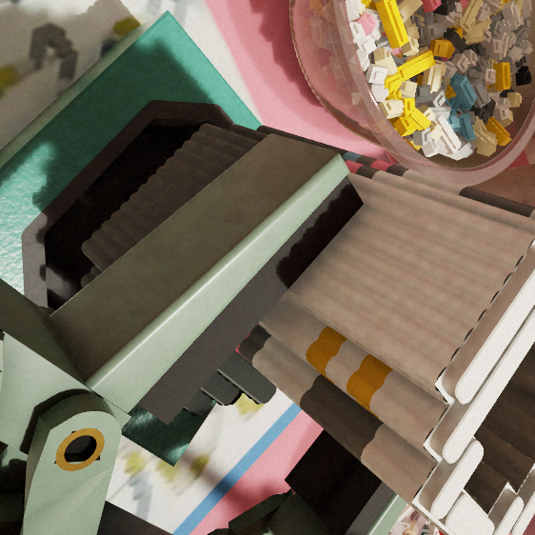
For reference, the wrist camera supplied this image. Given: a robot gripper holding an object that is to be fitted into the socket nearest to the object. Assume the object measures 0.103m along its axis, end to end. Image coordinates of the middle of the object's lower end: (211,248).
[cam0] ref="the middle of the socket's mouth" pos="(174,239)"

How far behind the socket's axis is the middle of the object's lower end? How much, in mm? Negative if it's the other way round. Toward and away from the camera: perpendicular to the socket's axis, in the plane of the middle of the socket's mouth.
+3.6
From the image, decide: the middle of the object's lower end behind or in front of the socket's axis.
Behind
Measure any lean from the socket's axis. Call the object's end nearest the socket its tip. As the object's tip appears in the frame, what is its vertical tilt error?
Tip tilted up
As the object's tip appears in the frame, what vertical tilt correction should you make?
Tip tilted down
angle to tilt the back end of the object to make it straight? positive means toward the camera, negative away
+3°
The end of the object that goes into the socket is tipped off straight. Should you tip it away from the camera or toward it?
away
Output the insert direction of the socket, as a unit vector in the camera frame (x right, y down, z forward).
[-0.61, -0.03, 0.79]
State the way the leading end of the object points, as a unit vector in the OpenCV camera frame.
[-0.60, -0.24, 0.76]
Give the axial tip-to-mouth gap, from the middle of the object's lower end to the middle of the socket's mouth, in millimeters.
18.9
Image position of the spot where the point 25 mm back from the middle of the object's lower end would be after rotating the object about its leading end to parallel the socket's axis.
(255,259)
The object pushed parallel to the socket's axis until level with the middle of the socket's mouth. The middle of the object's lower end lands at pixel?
(184,241)
